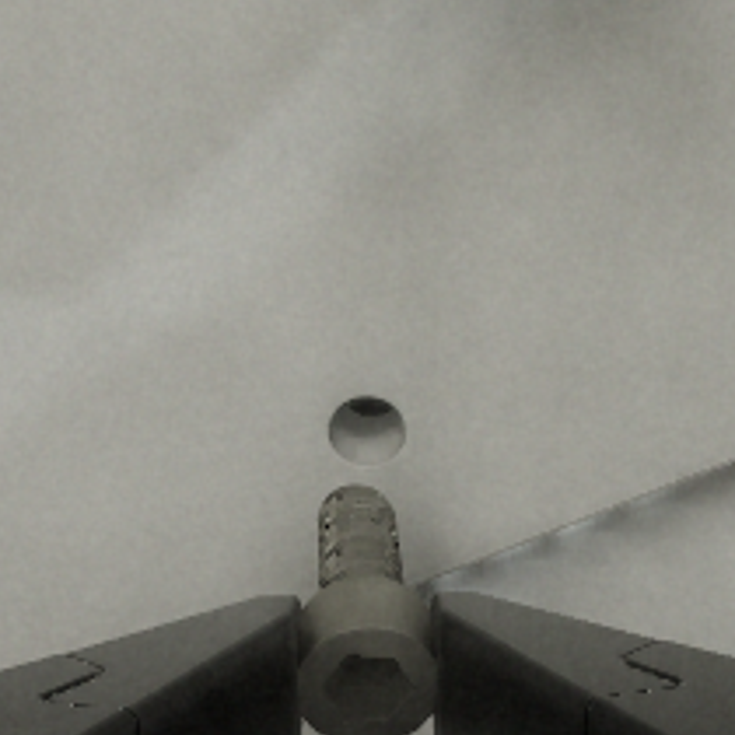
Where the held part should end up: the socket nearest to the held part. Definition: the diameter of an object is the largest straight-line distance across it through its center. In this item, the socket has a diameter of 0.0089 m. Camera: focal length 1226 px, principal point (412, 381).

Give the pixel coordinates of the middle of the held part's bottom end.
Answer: (356, 517)
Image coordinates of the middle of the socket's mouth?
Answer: (367, 432)
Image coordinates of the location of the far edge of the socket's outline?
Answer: (364, 466)
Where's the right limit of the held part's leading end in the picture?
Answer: (395, 519)
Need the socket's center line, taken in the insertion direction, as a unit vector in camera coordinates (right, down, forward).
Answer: [0.00, -0.41, 0.91]
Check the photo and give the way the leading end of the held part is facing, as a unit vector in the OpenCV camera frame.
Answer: [-0.08, -0.41, 0.91]
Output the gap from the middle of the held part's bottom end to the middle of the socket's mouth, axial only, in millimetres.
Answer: 16.6
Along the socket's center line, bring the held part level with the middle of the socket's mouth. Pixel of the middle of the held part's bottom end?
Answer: (362, 446)
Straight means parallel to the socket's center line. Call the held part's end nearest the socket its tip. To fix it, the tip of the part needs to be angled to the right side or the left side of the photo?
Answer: It needs to be angled to the right side.
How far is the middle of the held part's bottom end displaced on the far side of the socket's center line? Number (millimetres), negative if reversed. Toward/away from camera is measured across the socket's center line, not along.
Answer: 1.8
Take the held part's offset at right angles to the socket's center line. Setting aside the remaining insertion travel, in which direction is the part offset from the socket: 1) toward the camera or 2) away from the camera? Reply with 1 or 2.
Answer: 2
